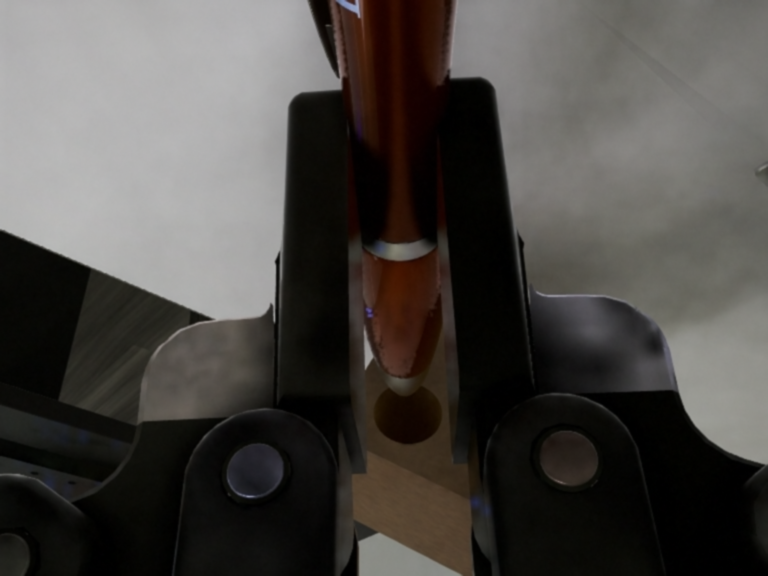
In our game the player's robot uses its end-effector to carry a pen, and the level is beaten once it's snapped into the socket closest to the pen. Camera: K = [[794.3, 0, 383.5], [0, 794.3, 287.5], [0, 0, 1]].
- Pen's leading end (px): (404, 387)
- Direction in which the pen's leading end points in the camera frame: [0.04, 0.51, 0.86]

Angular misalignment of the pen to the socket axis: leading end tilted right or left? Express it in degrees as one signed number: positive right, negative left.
+1.1
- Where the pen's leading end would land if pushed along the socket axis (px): (404, 430)

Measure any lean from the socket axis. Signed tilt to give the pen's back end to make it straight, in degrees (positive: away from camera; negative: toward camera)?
+6.7°

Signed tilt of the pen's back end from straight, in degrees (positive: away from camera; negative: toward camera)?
-6.7°

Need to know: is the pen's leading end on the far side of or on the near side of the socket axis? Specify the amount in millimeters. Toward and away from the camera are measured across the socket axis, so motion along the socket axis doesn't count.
3.9 mm to the near side

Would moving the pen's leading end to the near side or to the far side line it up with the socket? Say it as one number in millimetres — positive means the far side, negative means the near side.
+3.9
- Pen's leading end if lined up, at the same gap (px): (408, 369)
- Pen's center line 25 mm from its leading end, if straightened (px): (405, 308)
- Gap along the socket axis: 17.2 mm
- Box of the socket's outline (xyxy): [373, 383, 442, 444]
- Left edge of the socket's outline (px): (373, 412)
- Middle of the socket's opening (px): (407, 412)
